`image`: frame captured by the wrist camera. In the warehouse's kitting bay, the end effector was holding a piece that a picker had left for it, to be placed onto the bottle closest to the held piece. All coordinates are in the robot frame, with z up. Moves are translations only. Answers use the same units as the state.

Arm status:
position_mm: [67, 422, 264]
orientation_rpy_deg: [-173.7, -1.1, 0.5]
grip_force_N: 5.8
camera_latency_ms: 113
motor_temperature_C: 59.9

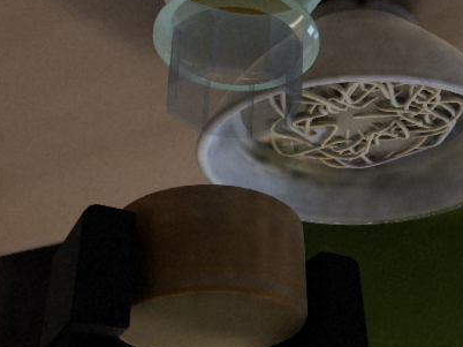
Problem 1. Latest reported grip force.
5.8 N
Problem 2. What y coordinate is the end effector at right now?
422
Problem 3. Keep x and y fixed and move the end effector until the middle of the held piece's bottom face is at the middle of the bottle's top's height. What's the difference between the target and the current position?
[0, 0, -27]
